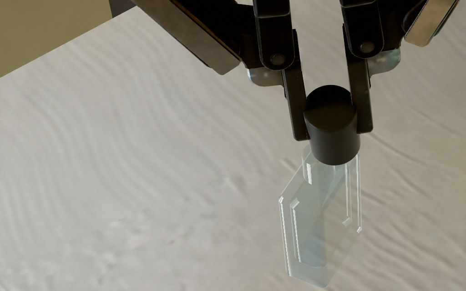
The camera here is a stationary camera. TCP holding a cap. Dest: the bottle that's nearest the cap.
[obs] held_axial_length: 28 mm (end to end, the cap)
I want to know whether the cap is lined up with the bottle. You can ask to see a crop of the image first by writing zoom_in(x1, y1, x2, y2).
zoom_in(270, 70, 410, 210)
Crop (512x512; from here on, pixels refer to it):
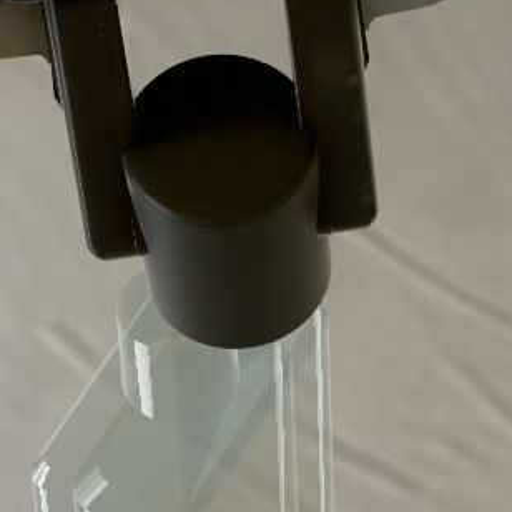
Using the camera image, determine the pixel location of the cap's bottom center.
x=238, y=266
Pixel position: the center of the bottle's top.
x=175, y=306
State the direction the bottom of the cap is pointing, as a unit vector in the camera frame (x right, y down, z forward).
[0.15, 0.46, 0.87]
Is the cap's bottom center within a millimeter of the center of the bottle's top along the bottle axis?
No
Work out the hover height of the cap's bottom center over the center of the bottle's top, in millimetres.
6.7 mm
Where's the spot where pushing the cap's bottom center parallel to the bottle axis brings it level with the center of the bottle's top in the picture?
x=240, y=310
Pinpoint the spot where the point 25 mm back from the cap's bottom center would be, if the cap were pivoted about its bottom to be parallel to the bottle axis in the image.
x=229, y=94
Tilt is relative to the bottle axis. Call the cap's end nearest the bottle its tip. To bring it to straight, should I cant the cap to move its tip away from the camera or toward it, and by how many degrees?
Tip toward the camera, 15°
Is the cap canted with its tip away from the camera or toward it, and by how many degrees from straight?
Tip away from the camera, 15°
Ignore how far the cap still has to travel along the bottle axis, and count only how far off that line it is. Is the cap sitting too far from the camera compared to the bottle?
No
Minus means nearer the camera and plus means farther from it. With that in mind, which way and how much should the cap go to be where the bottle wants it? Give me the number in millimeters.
+1.1 mm
